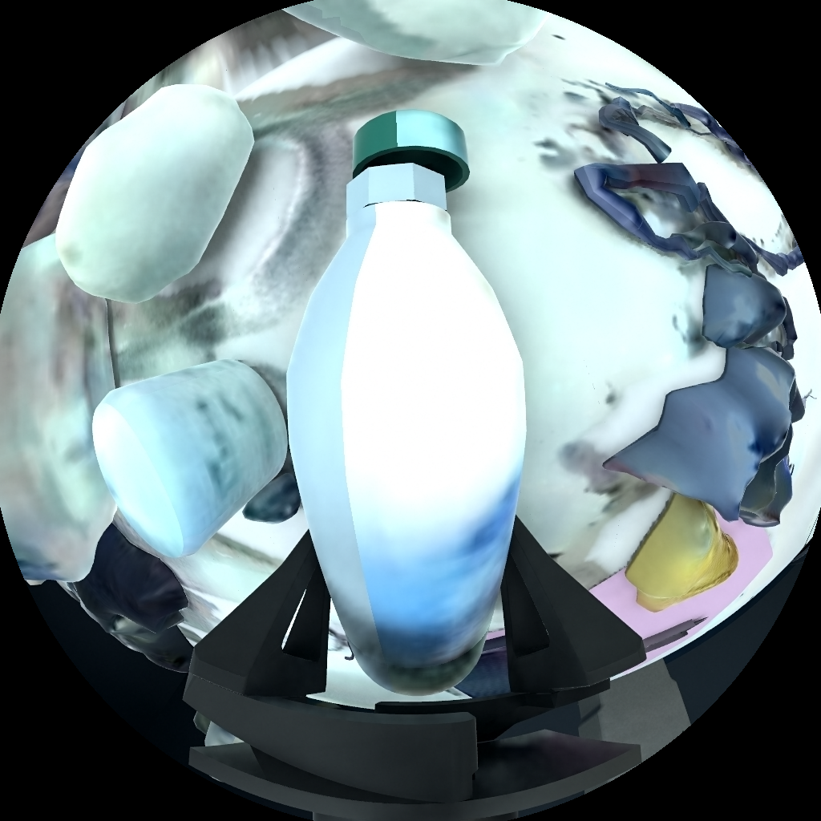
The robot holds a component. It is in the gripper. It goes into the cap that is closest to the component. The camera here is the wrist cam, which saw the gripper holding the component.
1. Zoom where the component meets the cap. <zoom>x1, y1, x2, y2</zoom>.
<zoom>230, 20, 680, 470</zoom>
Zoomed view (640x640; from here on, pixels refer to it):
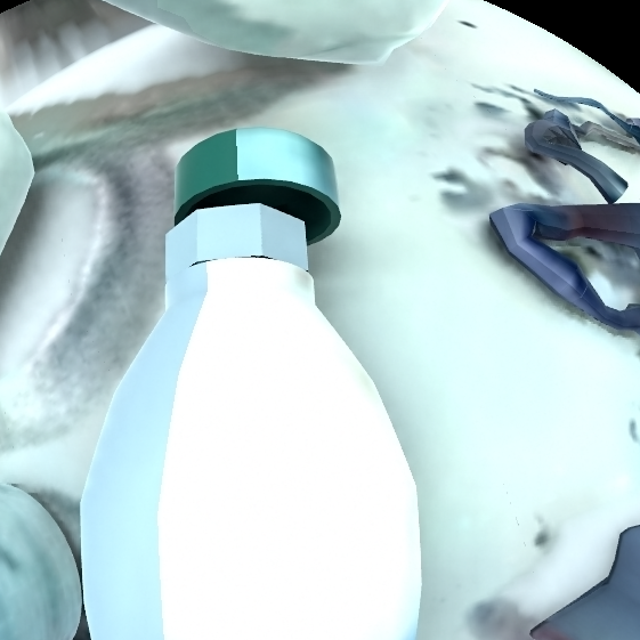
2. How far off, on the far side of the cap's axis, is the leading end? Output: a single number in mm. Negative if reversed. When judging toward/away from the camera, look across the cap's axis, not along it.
-0.3
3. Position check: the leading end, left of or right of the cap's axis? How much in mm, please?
4.3 mm left
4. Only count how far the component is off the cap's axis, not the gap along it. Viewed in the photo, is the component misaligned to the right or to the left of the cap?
Left
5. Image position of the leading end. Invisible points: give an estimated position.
(237, 237)
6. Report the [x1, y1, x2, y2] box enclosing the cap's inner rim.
[183, 185, 331, 250]
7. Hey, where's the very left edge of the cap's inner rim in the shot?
(183, 227)
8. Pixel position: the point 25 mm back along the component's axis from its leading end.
(241, 347)
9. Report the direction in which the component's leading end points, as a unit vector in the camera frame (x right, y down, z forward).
[-0.04, -0.96, -0.28]
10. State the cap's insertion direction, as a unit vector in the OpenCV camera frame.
[-0.04, -0.96, -0.29]
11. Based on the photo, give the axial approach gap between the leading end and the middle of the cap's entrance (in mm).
3.8
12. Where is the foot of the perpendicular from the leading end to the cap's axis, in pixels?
(258, 236)
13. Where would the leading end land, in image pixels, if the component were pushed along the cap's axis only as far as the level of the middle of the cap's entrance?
(236, 222)
